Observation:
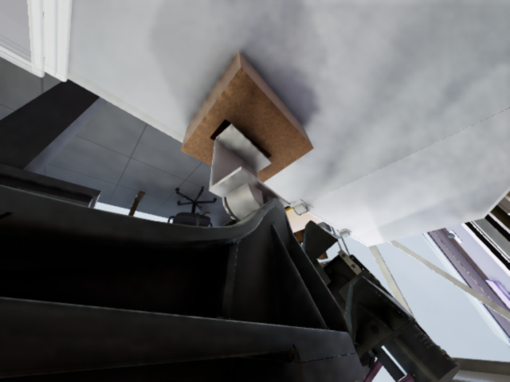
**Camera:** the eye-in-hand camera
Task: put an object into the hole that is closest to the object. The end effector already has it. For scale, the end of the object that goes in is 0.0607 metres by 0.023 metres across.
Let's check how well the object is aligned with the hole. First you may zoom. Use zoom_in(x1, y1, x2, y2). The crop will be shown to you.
zoom_in(160, 100, 300, 240)
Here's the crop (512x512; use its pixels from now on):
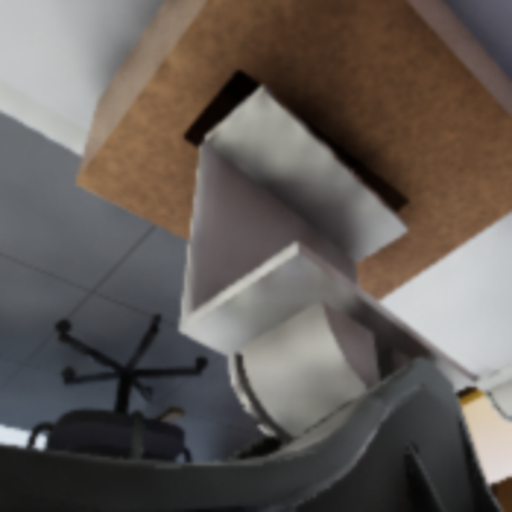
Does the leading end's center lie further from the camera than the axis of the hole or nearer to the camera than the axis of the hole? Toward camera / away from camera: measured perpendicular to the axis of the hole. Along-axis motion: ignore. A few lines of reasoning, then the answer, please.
Leading end at (313, 186), hole at (305, 171)
Gap along the axis ≈ 3.7 mm
Pushed straight in, it lands at (313, 177)
Its miss has a component of 6.1 px further from the camera
Scale that way ≈ 2.91 px/mm
Offset = 6.1 / 2.91 = 2.1 mm
Answer: further
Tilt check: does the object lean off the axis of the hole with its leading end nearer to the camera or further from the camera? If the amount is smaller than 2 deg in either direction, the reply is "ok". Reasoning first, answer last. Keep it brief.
Leading end at (313, 186)
50 mm back along its center line: (325, 331)
If it were straight, that would be at (328, 333)
The difference has a component of 1.9 px nearer to the camera
At about 2.58 px/mm, that's 1.9 / 2.58 = 0.7 mm
Its rear end leans asin(0.7 / 50) = 1° that way, so its leading end points further from the camera
Answer: ok
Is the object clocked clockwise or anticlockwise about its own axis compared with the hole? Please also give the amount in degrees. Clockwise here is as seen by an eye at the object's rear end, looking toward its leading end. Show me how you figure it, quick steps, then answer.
Across its leading end, its midline runs from (283, 208) to (346, 162)
Matched to the hole, that would run from (287, 210) to (343, 159)
So it's rolled about 6° clockwise
Answer: clockwise, 6 deg
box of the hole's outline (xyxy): [181, 67, 411, 246]
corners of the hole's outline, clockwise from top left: (238, 67), (411, 201), (353, 246), (181, 137)
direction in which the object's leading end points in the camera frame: [-0.09, -0.80, 0.59]
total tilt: 1 deg
